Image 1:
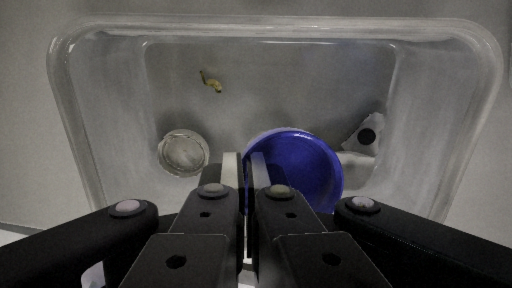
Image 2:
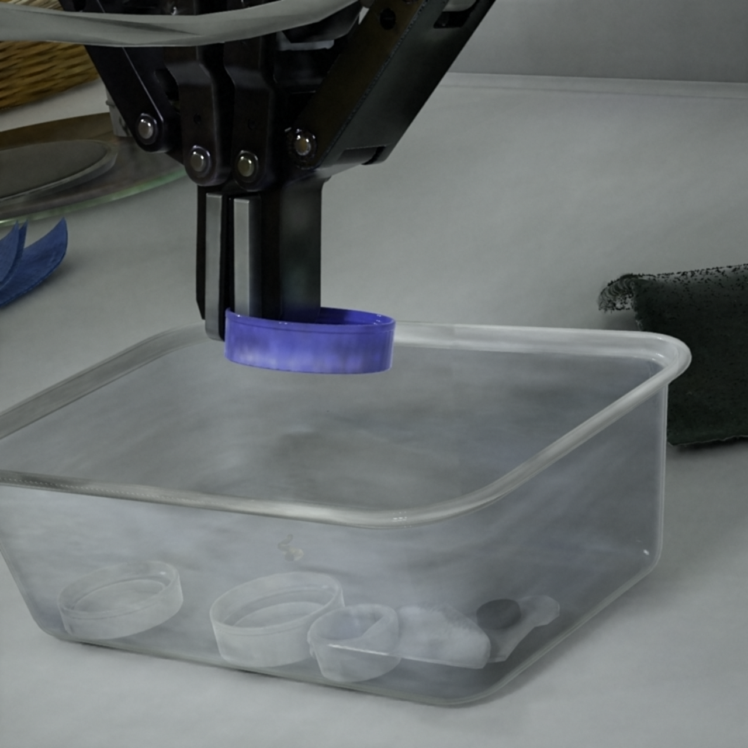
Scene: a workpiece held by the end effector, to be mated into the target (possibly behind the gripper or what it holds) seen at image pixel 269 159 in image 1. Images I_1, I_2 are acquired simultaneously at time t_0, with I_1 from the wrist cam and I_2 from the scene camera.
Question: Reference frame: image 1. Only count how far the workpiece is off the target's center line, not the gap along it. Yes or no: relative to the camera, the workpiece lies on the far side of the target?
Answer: Yes

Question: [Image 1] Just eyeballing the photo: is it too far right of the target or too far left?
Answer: It's too far right.

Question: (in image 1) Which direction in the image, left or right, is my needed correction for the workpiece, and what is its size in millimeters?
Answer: Left, 6 mm

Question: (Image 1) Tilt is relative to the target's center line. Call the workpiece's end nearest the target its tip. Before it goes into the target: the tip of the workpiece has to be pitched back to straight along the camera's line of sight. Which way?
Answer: Toward the lens

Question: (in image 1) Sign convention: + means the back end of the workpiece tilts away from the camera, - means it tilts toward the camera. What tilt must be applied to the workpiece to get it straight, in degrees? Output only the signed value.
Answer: +17

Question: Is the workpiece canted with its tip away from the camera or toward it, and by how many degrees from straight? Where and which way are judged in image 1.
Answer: Tip away from the camera, 17°

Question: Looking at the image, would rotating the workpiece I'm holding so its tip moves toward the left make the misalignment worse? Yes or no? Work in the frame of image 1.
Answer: Yes

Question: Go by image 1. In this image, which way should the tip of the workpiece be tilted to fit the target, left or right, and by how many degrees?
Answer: Right, 7 degrees
